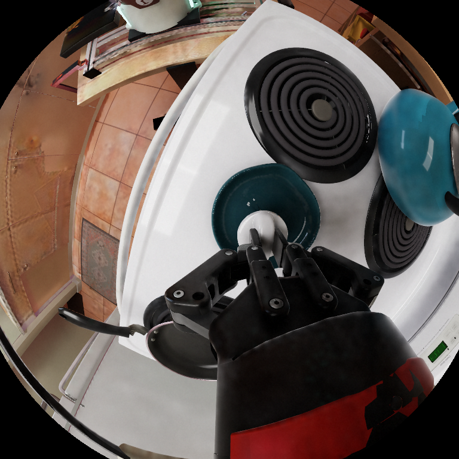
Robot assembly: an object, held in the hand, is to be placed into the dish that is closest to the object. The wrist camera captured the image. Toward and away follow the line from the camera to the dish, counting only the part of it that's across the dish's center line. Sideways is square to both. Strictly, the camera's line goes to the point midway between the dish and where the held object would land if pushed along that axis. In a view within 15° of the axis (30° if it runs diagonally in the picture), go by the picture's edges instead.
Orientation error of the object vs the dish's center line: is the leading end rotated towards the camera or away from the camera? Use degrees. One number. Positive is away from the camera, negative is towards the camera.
-4
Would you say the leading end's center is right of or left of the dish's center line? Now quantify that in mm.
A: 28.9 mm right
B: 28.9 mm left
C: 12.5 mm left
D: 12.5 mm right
C
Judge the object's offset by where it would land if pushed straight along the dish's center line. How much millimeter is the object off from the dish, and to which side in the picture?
12.5 mm to the left
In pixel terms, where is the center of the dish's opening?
x=269, y=222
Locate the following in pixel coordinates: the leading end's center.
x=262, y=234
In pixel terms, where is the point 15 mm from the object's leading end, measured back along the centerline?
x=265, y=241
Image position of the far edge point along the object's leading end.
x=271, y=253
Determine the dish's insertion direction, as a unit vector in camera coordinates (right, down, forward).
[0.02, -0.34, 0.94]
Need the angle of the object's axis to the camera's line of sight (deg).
27
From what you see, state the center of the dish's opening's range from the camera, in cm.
19.9 cm
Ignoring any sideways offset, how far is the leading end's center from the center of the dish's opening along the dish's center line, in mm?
Can't tell exactly from this far: roughly 7 to 28 mm. A closer look would settle it.
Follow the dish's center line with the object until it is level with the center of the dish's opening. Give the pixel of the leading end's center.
x=259, y=227
